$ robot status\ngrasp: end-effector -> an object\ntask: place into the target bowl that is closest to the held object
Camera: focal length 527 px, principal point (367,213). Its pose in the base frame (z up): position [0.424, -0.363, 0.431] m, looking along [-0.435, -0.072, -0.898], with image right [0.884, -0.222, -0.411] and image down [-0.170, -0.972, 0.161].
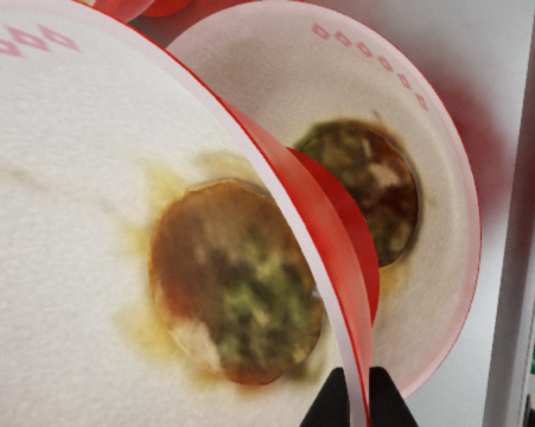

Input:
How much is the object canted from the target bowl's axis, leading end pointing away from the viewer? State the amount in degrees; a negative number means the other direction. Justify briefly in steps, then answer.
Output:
If it were straight, the object would be seen about 39° from end-on
It's seen about 38° from end-on
Its back end leans 39 - 38 = 1° toward the viewer, so its leading end points away from the viewer
=> 1

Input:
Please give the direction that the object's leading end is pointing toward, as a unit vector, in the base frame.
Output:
[-0.02, 0.02, -1.00]

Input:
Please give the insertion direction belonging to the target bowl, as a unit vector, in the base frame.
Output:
[0.00, 0.00, -1.00]

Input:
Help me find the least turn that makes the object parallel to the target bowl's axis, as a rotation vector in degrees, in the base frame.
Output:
[-1, -1, 0]

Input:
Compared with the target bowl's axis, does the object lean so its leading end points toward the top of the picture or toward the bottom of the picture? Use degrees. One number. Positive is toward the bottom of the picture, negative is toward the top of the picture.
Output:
-1

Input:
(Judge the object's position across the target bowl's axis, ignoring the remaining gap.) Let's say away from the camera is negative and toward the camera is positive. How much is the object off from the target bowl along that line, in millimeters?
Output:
-5.5 mm

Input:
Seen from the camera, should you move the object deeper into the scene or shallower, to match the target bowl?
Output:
Shallower

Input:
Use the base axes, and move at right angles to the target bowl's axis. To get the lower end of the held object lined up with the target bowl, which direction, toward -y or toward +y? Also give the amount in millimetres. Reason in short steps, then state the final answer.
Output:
Move toward the bottom of the picture ≈ -15.8 mm, along [0.15, -0.99, 0.00]
Move away from the viewer ≈ -5.5 mm, along [-0.99, -0.15, 0.00]
y: -15.8 × -0.99 + -5.5 × -0.15 = 16.5 mm
=> 16.5 mm +y

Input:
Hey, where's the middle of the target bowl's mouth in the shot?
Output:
(267,225)

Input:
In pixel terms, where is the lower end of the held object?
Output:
(263,268)

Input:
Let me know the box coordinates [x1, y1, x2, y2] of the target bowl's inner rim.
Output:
[117, 9, 469, 419]

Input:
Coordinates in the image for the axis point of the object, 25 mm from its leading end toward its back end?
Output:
(224,286)

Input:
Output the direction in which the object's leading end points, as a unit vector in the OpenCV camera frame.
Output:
[0.39, -0.18, 0.90]

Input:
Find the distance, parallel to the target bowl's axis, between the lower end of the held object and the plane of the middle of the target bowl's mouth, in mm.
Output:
5.6 mm

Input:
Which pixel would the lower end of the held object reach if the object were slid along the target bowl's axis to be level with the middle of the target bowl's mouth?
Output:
(270,264)
